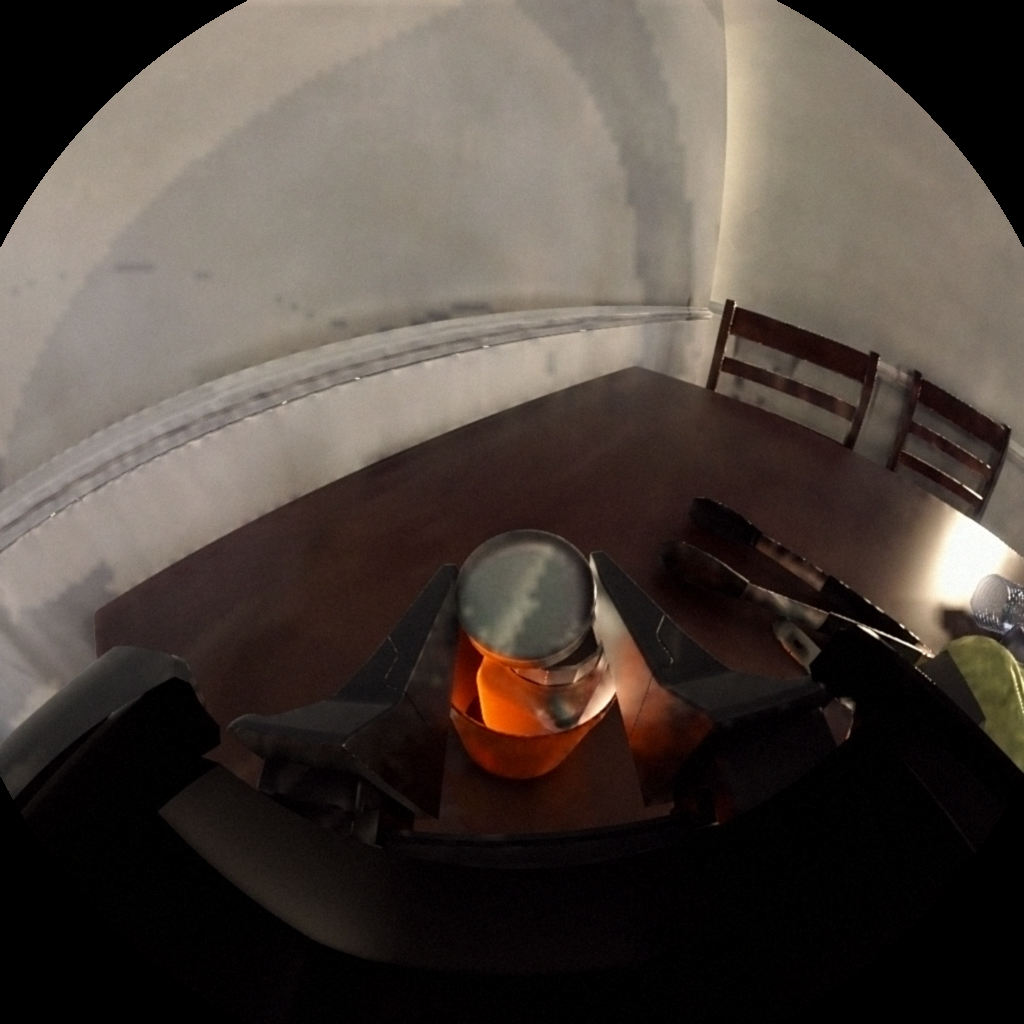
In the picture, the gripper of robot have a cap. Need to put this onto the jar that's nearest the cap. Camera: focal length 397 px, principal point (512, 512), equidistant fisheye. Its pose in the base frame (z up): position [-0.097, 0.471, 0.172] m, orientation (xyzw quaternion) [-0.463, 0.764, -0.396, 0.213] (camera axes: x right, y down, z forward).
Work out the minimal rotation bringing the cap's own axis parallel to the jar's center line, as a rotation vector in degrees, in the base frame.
[15, 13, 0]
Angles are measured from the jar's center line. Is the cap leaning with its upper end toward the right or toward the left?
Its upper end is leaning toward the left.
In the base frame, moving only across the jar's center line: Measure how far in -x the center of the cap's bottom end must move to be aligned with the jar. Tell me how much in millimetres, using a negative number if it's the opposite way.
+6
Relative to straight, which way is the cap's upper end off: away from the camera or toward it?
Its upper end is off toward the camera.
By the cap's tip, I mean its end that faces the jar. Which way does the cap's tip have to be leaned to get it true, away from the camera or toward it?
Toward
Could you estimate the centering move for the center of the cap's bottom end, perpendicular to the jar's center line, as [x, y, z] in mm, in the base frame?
[-6.1, -7.4, 0.0]
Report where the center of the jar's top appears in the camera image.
(553, 625)
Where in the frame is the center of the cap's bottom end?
(526, 605)
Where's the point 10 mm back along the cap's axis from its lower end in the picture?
(525, 593)
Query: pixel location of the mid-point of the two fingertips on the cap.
(517, 571)
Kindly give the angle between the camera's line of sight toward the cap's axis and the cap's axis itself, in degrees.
21
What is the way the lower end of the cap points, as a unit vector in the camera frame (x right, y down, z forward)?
[0.08, 0.57, 0.82]
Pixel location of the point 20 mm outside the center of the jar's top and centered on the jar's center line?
(561, 584)
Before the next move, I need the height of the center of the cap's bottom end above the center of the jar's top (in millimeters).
8
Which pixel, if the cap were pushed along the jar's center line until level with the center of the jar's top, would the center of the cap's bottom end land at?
(525, 620)
